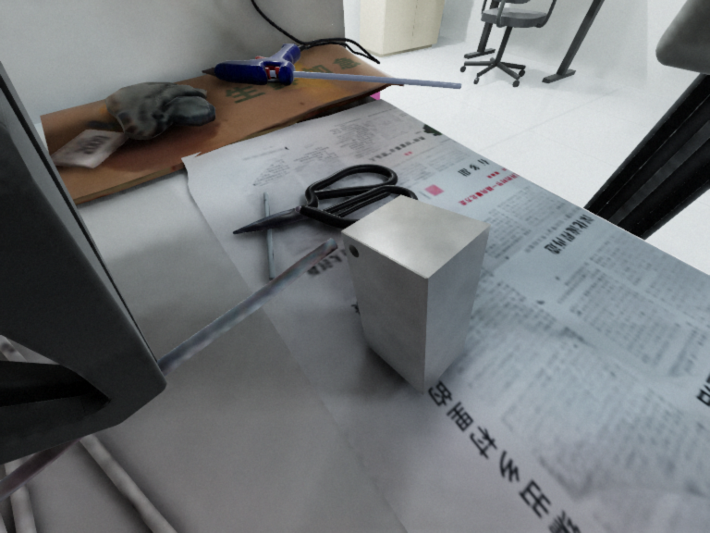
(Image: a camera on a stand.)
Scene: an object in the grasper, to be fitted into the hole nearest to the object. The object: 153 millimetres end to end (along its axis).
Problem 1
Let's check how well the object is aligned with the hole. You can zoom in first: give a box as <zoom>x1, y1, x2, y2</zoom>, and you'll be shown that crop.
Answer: <zoom>280, 190, 390, 300</zoom>
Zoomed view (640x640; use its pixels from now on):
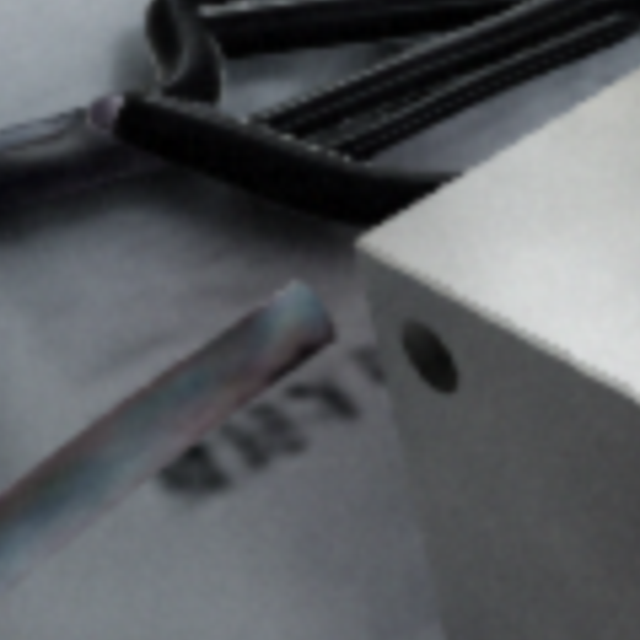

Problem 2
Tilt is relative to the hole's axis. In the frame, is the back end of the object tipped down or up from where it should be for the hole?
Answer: down

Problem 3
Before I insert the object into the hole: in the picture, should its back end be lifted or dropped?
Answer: Lifted

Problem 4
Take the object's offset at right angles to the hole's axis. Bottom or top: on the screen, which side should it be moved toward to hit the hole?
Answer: bottom

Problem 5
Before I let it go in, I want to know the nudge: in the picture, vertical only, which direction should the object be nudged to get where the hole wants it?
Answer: Down

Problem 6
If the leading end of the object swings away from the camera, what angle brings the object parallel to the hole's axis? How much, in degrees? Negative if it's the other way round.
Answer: 3
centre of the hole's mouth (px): [429, 357]
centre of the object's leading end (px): [315, 310]
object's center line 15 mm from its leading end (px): [133, 446]
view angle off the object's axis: 70 degrees
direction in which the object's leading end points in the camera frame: [0.72, -0.59, 0.35]

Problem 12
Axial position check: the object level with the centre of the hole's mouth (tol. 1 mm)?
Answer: no
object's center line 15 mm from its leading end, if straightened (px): [125, 428]
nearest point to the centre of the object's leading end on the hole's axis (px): [364, 400]
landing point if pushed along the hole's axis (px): [382, 269]
